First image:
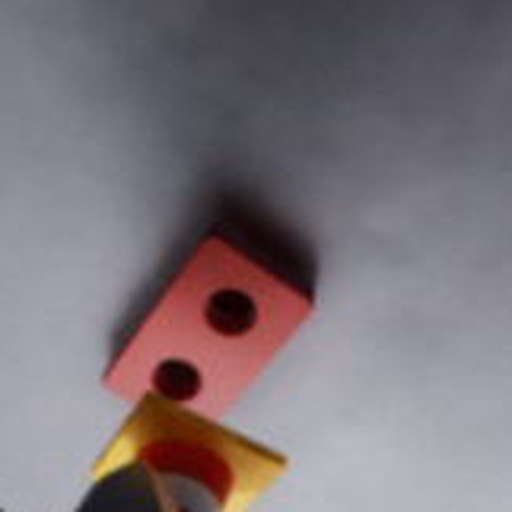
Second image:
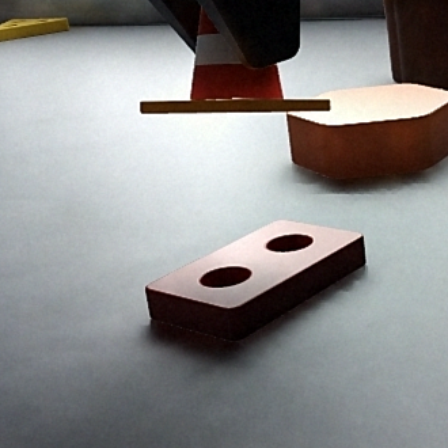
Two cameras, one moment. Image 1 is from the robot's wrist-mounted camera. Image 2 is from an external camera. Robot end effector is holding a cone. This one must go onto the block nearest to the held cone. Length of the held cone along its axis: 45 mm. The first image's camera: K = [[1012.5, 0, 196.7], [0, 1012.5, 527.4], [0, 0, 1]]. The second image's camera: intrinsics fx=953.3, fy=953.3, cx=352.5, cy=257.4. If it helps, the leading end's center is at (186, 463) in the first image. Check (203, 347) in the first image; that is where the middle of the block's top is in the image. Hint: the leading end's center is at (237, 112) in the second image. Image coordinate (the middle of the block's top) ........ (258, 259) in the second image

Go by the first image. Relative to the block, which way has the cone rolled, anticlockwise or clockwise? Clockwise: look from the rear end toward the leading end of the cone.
Anticlockwise
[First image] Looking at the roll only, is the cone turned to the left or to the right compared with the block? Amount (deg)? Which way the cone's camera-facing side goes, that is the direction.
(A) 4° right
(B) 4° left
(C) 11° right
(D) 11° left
B
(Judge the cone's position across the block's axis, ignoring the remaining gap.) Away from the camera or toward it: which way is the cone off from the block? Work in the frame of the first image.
away
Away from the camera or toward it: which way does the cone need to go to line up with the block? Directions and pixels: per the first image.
toward
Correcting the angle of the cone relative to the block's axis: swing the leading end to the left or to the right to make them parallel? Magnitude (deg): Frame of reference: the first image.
0°
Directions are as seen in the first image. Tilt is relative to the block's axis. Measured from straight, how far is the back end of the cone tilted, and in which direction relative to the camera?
14°, away from the camera
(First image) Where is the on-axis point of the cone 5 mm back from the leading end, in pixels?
(180, 484)
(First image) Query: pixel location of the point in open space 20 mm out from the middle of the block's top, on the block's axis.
(186, 402)
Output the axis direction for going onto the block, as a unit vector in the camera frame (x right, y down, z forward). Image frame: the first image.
[0.16, -0.65, 0.75]
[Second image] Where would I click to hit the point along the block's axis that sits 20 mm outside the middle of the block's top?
(245, 166)
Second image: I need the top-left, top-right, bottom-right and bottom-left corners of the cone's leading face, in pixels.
(137, 114), (228, 112), (333, 111), (248, 112)
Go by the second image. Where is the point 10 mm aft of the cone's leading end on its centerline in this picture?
(235, 62)
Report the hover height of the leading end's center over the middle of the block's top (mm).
29.5 mm
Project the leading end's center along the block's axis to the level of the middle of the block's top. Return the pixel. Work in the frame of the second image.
(256, 247)
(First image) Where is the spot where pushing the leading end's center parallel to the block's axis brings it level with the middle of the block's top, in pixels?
(210, 377)
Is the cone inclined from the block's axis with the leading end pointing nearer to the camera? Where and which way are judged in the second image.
Yes
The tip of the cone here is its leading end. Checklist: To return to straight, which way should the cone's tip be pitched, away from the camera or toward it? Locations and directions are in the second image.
The tip should be pitched 12° away from the camera.
